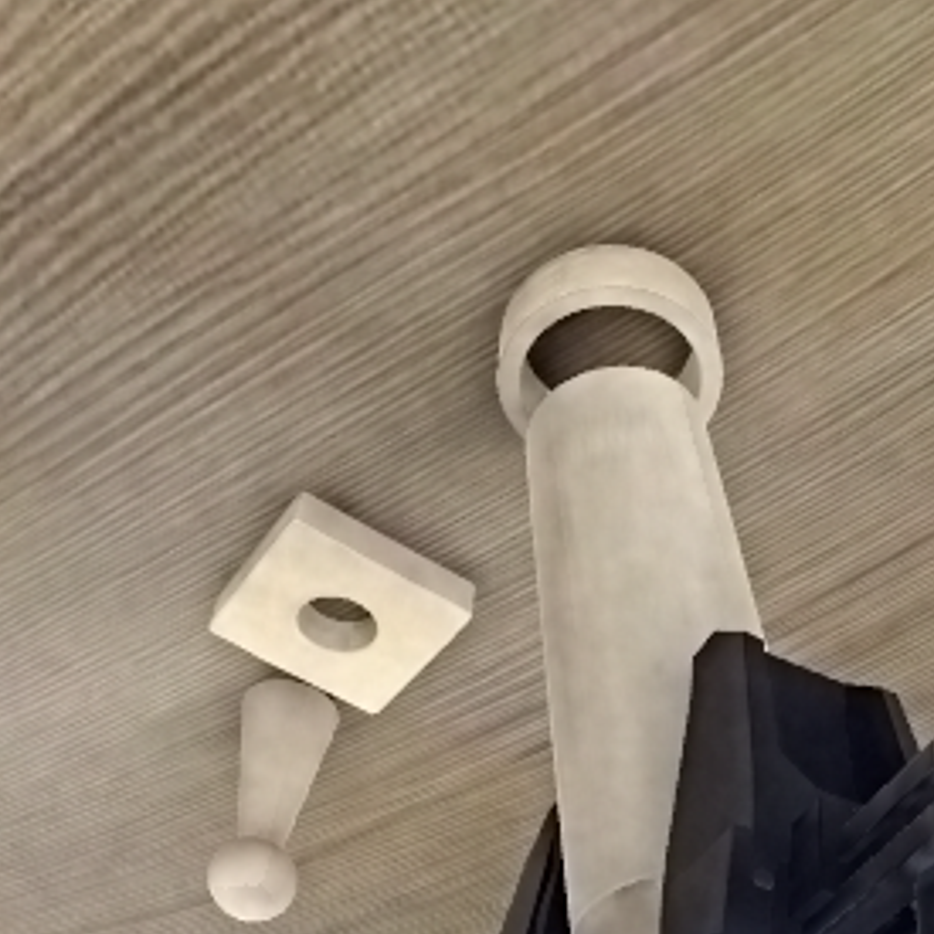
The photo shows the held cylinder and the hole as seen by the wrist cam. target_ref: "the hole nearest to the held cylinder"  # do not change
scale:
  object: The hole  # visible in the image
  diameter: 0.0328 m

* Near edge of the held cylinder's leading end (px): (611, 363)
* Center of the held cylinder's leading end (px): (614, 435)
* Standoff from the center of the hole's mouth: 23.2 mm
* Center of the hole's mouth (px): (610, 384)
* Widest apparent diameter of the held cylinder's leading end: 180 px
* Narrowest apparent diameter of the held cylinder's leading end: 136 px
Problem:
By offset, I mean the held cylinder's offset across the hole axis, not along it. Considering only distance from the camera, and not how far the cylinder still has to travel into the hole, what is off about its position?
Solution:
It is too close to the camera
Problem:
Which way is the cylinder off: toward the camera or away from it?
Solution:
Toward the camera, 5.7 mm.
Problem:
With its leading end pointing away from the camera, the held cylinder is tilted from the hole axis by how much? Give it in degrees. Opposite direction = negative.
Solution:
-3
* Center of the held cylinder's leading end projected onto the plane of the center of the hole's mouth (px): (611, 358)
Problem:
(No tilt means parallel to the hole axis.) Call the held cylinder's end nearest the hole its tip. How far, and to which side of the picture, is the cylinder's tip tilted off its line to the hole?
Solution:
5° to the left
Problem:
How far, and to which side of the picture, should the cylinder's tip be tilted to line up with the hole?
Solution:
5° to the right
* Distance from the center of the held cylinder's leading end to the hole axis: 5.7 mm
